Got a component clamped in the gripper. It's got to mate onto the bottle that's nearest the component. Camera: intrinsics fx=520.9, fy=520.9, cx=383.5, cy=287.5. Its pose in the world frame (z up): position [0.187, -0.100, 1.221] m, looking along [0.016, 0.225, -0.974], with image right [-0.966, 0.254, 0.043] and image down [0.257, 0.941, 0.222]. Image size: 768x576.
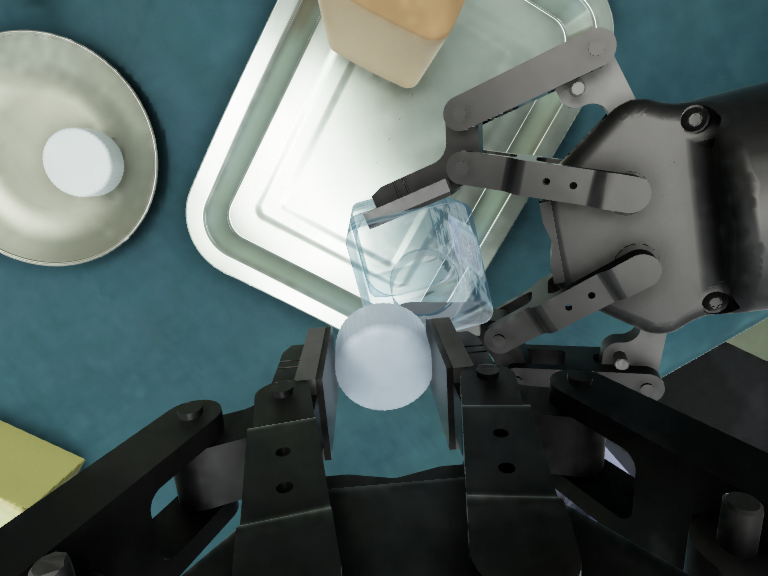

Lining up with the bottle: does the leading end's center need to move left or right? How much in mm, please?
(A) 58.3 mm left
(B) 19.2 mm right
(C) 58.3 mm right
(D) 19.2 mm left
B
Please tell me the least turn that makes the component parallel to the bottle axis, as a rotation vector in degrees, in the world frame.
[9, -2, 0]
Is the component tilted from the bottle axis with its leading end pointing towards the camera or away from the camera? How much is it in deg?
9 deg towards
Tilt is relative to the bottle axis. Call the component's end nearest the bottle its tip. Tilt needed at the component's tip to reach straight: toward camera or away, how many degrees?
Away, 9°
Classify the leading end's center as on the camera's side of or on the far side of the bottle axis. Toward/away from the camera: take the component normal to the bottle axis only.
Far side
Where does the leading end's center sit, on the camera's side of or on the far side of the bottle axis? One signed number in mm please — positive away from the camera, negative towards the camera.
+10.3
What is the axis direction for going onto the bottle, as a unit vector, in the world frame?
[0.00, 0.00, -1.00]
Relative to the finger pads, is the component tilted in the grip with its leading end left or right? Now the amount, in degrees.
0 deg
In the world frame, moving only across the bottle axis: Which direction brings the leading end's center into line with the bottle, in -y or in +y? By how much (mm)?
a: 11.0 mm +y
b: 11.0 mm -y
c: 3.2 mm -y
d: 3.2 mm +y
b
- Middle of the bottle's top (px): (423,280)
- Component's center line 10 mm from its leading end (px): (384,360)
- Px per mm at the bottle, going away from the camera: 2.7
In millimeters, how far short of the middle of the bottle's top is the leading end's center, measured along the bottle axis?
Can't tell exactly from nearly end-on: roughly 20 to 40 mm. A look from the side would settle it.
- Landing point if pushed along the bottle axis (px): (379,322)
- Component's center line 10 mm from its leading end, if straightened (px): (383,356)
